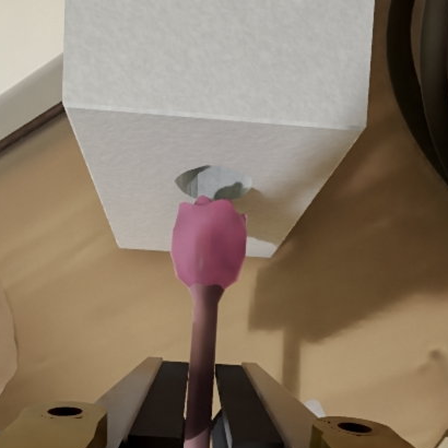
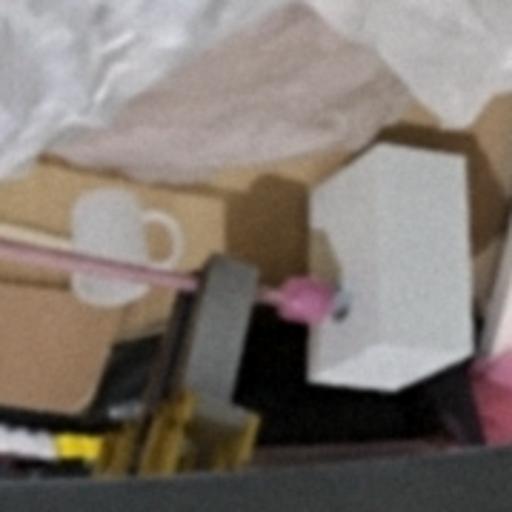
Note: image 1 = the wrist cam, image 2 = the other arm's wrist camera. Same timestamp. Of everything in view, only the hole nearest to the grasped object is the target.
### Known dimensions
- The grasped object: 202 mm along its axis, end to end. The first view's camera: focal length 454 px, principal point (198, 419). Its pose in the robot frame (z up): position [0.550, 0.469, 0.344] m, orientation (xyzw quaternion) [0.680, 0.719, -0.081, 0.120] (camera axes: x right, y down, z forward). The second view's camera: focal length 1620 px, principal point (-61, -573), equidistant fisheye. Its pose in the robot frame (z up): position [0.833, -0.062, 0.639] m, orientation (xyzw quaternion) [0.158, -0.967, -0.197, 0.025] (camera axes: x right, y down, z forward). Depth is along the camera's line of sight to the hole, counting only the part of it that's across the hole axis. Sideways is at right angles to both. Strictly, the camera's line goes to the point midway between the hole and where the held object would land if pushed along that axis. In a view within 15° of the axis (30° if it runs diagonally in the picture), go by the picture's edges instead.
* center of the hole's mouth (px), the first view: (213, 184)
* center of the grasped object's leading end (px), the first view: (211, 205)
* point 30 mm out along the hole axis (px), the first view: (208, 295)
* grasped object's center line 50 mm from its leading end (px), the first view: (200, 390)
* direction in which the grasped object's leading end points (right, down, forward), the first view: [0.06, -1.00, -0.06]
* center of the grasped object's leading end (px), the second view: (327, 304)
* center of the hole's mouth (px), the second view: (340, 299)
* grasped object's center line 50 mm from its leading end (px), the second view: (223, 288)
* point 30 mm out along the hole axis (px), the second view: (279, 291)
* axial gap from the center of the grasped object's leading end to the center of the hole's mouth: 6.7 mm
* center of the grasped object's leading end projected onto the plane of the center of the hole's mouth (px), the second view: (341, 305)
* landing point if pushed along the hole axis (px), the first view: (213, 179)
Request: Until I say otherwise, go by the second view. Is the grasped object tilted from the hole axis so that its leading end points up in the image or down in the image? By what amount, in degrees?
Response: 0°
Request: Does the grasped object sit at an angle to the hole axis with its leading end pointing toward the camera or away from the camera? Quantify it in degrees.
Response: away, 1°
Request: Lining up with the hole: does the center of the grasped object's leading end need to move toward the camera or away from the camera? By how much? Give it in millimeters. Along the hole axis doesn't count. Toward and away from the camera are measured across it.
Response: away, 1.6 mm
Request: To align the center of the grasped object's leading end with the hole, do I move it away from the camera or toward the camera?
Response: away
